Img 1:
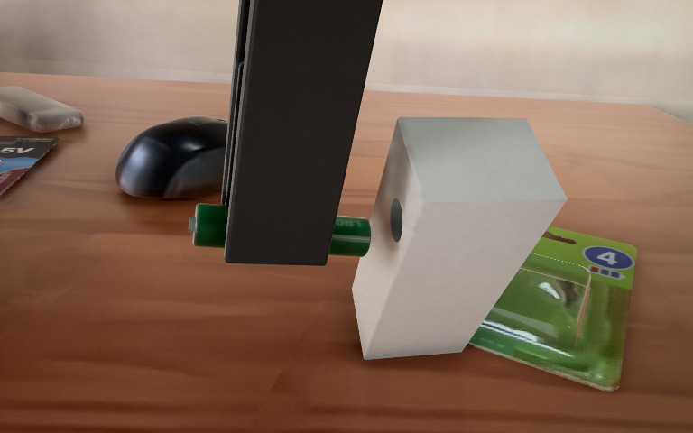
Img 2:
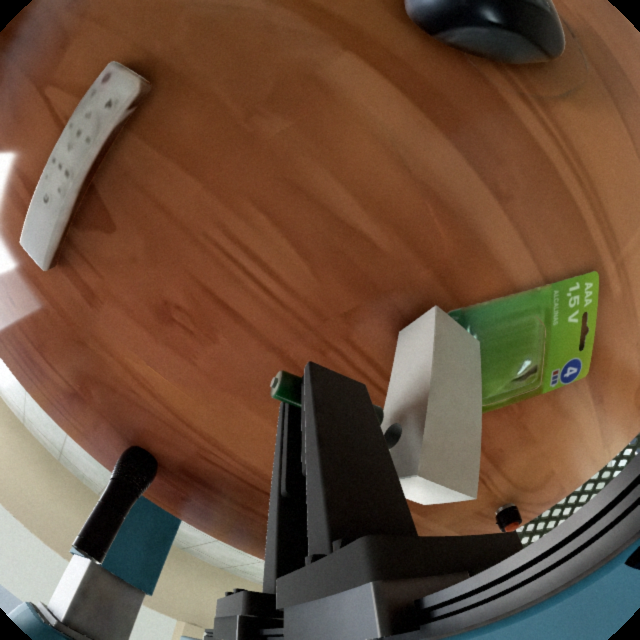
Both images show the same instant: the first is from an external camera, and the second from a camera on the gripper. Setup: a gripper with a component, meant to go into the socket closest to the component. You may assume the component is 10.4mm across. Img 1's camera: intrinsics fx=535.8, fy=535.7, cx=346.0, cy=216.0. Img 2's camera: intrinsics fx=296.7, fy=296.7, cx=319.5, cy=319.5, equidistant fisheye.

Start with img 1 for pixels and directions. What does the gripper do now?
Swing the component's back end 6° toward the bottom of the picture and 8° to the far side, pivoting on its leading end. Move the component 4.3 mm toward the top of the picture and 2.6 mm to the near side. Then slide it straight in.
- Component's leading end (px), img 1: x=364, y=237
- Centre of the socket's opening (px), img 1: x=396, y=220
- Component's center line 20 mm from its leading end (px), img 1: x=290, y=231
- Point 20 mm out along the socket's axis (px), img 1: x=320, y=222
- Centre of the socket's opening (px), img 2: x=391, y=436
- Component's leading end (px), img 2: x=376, y=419
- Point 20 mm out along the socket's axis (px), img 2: x=352, y=414
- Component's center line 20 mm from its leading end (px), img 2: x=333, y=404
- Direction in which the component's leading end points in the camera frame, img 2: [0.86, 0.41, 0.29]
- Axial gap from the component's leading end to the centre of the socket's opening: 8.0 mm
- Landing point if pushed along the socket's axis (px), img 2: x=390, y=426
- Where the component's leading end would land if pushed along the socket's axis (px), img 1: x=393, y=236
